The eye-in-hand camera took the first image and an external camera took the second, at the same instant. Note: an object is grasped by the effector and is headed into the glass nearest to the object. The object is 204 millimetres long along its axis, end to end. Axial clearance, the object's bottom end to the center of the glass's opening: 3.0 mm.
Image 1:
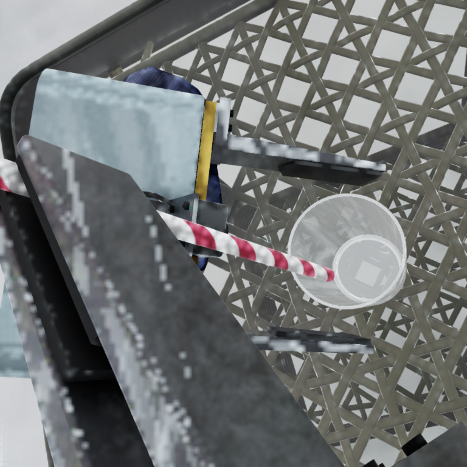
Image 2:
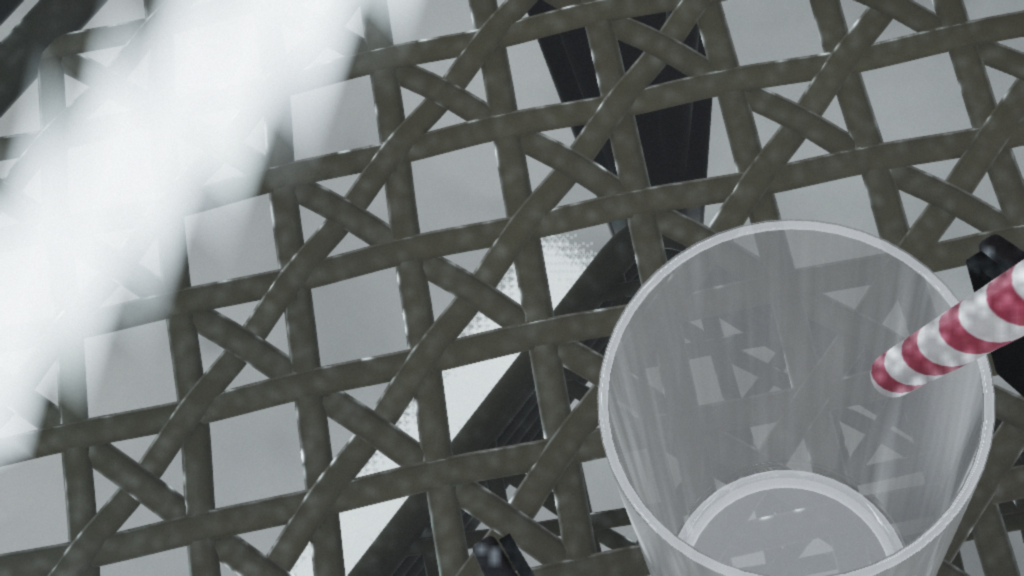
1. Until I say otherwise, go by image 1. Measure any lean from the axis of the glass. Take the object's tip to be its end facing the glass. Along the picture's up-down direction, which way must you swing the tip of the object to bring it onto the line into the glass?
Upward
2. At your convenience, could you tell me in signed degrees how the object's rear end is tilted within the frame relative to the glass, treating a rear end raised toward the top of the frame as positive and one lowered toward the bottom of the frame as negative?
+5°
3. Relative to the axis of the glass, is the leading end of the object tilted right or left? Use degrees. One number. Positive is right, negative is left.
+15
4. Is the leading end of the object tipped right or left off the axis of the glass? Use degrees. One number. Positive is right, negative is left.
+15
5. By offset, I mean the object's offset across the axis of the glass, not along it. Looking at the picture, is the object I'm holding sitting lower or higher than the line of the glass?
lower
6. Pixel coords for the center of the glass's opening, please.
[344, 250]
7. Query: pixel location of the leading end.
[328, 275]
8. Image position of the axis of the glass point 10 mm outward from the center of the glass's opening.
[340, 247]
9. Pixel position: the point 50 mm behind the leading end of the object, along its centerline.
[274, 258]
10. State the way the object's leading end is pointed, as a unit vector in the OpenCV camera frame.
[0.60, 0.21, 0.77]
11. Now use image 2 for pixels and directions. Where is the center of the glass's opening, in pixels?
[792, 394]
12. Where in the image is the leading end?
[893, 374]
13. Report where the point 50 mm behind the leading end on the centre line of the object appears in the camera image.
[970, 330]
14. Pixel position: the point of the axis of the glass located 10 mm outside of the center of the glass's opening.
[793, 370]
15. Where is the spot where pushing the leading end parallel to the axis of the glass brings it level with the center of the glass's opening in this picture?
[891, 382]
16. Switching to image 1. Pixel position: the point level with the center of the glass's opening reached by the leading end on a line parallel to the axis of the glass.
[329, 275]
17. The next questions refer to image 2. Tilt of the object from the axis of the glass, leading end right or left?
left
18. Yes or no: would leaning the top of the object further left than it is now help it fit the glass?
yes
